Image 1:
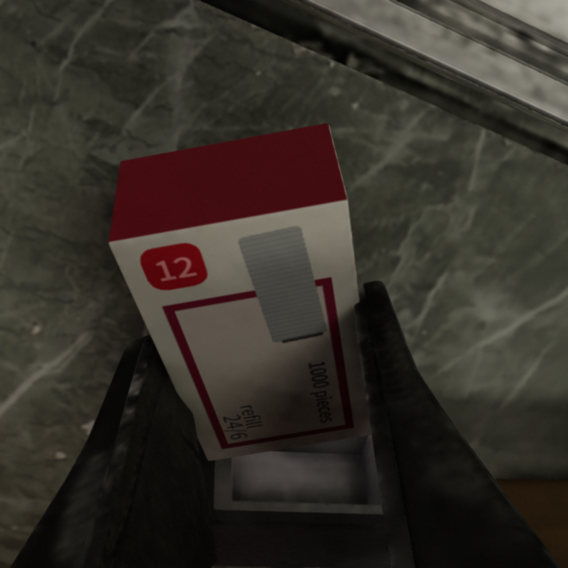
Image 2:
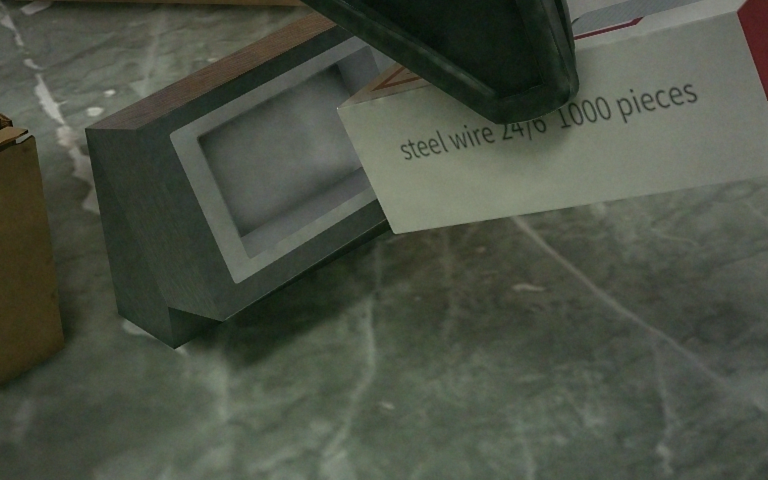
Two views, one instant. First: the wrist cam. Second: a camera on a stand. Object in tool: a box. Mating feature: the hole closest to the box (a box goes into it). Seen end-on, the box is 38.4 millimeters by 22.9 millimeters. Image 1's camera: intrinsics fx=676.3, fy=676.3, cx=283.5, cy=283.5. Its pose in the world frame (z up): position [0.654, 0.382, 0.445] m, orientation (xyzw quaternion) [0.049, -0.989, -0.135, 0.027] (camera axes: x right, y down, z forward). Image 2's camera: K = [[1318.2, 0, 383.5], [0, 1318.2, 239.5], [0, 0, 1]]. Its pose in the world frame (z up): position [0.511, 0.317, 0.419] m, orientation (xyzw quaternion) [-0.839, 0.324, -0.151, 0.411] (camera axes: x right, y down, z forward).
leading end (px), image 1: [286, 406]
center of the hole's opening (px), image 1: [305, 461]
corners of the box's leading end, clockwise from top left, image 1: [207, 381], [358, 356], [374, 435], [207, 462]
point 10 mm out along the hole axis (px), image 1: [312, 439]
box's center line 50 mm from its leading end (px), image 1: [245, 255]
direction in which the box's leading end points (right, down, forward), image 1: [0.15, 0.69, 0.70]
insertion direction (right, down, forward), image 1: [-0.14, 0.74, 0.65]
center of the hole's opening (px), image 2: [310, 149]
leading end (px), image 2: [425, 120]
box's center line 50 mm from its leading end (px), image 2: [693, 60]
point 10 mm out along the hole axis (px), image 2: [340, 151]
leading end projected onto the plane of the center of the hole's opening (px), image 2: [344, 119]
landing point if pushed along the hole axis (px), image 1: [272, 466]

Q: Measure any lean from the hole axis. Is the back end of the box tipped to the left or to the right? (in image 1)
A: left

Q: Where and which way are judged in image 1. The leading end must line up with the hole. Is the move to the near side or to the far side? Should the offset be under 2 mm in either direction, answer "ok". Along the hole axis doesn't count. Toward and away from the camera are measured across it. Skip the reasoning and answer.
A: far side

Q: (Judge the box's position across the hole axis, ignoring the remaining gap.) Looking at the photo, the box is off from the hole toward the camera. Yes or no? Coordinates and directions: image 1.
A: Yes

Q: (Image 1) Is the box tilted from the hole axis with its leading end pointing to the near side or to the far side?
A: far side

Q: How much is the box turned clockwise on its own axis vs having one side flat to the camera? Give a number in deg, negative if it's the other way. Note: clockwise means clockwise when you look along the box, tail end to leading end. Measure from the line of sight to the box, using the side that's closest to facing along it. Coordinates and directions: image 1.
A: 7

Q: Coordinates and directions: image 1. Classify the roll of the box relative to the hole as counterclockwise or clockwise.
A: counterclockwise

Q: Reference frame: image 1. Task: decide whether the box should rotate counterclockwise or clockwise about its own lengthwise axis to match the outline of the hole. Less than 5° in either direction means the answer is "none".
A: none

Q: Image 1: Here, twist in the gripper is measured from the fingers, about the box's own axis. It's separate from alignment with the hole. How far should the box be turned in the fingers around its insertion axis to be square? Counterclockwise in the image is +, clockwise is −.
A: -5°

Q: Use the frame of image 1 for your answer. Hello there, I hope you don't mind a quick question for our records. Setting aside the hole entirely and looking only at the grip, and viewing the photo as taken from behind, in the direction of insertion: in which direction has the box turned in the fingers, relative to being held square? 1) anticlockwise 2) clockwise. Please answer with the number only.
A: 1
